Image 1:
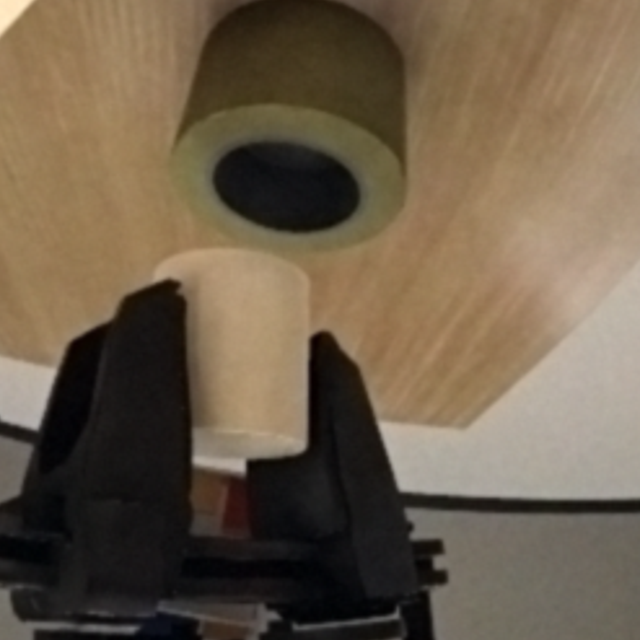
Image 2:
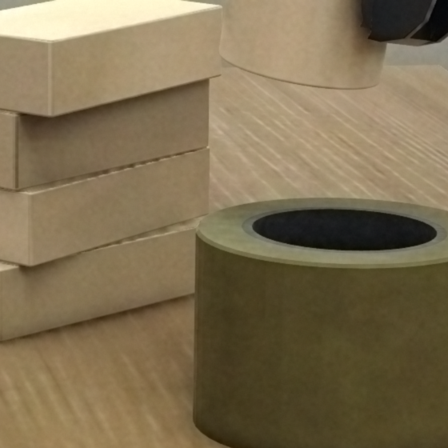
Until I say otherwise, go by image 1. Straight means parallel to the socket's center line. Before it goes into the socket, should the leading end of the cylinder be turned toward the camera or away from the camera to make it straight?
away
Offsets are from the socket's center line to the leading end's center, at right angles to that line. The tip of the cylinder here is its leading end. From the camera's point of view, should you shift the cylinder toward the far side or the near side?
The far side
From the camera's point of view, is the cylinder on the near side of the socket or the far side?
The near side.
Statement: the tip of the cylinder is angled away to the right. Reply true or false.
false
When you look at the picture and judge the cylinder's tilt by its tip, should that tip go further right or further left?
The tip should go further right.
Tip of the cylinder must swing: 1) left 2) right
2
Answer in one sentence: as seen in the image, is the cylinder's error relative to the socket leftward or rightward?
Its error is leftward.
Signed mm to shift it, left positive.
-7.5 mm
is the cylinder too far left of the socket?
yes
